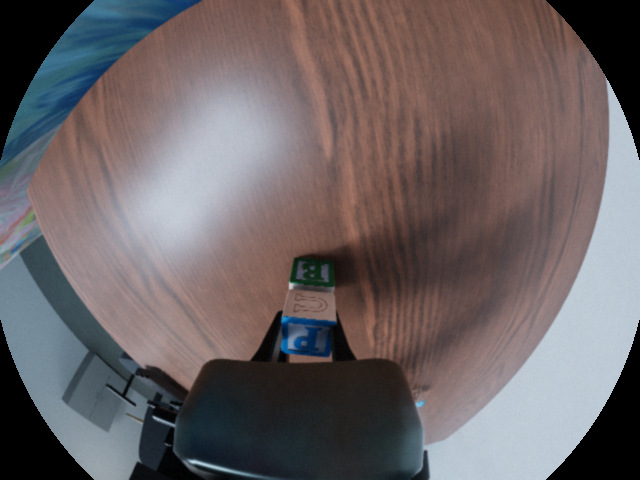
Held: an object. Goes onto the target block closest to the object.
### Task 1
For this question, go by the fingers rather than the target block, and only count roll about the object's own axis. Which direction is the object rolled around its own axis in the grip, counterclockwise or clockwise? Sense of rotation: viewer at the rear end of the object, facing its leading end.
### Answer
Clockwise
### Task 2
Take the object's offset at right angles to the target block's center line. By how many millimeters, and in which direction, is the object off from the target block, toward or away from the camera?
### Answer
3 mm away from the camera
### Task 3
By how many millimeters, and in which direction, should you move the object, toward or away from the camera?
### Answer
3 mm toward the camera
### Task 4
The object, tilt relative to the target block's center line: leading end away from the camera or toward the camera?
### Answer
Away
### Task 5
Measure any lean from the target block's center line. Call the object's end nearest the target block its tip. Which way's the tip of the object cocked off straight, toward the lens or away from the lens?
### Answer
Away
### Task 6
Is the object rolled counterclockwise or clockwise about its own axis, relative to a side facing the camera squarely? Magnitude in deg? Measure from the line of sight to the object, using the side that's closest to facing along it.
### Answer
1° clockwise
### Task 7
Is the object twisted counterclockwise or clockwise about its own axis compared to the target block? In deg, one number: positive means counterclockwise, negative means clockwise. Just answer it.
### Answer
0
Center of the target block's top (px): (310, 300)
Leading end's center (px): (309, 308)
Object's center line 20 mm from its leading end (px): (308, 327)
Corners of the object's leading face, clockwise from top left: (288, 287), (334, 292), (328, 327), (287, 323)
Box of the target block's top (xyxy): [288, 281, 334, 316]
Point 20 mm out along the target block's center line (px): (308, 322)
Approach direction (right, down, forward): [0.02, -0.49, 0.87]
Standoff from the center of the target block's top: 5 mm
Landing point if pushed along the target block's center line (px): (310, 303)
